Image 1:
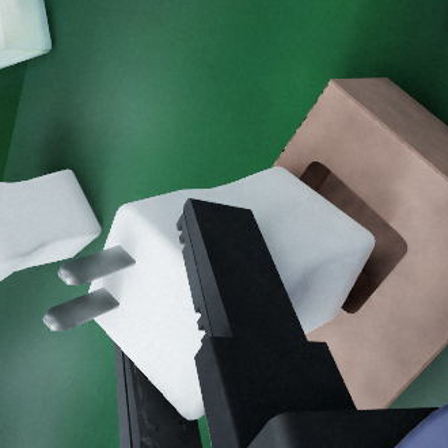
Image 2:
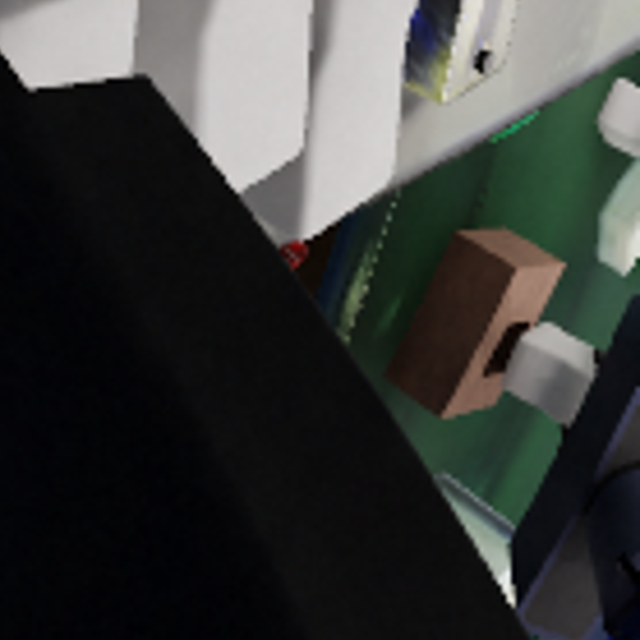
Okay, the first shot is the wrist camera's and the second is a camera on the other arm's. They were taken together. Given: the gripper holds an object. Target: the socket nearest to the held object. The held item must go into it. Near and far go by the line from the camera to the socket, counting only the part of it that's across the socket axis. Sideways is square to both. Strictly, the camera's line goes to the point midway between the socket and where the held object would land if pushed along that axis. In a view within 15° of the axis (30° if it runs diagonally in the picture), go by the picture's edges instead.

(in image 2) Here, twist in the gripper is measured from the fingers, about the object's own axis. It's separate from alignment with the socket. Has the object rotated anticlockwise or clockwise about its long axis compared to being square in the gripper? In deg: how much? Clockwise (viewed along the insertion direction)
7.9° anticlockwise
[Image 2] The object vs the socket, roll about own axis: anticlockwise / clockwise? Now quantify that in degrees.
8.7° anticlockwise
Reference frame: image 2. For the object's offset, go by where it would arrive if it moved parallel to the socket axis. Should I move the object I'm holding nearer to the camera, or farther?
I should move it nearer.
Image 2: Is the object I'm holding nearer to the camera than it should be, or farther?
It's farther than it should be.
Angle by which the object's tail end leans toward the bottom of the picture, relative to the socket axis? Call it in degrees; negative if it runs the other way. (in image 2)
-3.0
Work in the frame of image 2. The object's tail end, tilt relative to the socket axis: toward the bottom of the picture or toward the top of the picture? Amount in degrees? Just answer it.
3.0° up
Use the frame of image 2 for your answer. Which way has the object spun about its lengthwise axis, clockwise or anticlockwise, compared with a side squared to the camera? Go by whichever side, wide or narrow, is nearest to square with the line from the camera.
Anticlockwise
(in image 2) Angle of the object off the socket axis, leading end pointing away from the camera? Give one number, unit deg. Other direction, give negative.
-1.8
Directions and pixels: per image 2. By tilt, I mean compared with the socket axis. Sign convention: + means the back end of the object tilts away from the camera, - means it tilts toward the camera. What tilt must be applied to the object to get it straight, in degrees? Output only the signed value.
-1.8
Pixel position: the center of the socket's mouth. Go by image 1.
(333,237)
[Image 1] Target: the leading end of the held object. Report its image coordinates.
(306,239)
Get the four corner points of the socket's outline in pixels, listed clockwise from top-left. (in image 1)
(314,156), (412,246), (351,318), (263,229)
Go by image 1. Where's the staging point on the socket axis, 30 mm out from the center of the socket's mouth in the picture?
(285,263)
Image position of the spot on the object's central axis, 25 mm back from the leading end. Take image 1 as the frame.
(257,262)
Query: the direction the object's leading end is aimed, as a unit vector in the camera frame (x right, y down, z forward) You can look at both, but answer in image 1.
[0.53, -0.08, 0.85]
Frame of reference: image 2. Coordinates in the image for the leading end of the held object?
(522,352)
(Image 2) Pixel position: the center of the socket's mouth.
(506,349)
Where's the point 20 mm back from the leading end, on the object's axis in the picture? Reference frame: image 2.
(547,367)
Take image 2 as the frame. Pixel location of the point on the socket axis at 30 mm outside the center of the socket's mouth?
(542,373)
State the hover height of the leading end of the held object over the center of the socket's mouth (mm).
9.4
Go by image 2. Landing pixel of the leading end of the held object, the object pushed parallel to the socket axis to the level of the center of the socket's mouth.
(510,345)
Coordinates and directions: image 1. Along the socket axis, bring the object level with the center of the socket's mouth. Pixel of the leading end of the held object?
(320,232)
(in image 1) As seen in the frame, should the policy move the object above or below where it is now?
Below
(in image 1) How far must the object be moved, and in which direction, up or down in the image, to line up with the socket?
3.3 mm down
